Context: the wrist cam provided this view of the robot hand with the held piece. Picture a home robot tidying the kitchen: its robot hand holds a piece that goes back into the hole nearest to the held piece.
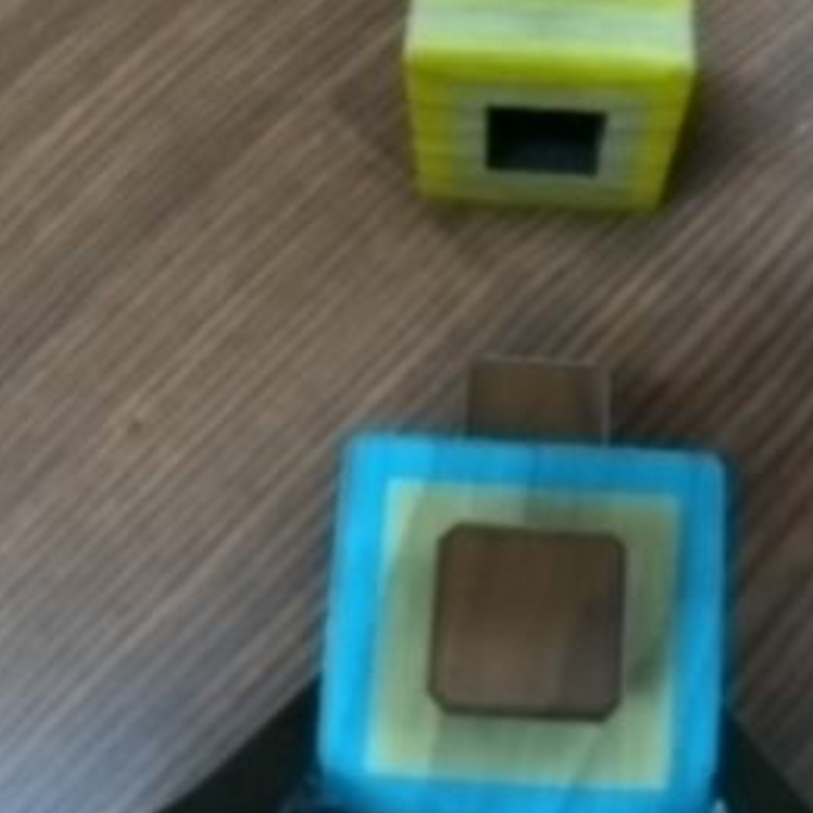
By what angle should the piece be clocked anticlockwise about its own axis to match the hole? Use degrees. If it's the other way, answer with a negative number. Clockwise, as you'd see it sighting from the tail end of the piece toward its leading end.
0

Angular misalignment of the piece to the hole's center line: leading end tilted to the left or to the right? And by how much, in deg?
0°

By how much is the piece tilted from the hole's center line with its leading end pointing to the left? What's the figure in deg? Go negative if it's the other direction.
0

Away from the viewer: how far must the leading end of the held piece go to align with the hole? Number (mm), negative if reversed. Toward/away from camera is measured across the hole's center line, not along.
5.0

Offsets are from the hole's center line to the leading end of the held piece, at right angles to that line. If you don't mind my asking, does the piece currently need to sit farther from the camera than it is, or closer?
farther

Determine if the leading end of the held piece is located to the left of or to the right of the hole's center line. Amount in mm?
0.5 mm right

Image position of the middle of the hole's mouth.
(543, 142)

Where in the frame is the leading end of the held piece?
(536, 378)

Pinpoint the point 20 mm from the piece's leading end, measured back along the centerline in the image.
(525, 575)

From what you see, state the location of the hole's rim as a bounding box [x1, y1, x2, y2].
[483, 104, 609, 177]

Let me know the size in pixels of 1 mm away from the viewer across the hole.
4.7

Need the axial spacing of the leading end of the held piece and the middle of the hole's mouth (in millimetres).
31.9

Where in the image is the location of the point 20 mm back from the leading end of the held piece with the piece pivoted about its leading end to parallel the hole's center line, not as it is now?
(526, 575)

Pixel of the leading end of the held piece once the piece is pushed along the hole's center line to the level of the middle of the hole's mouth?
(548, 118)
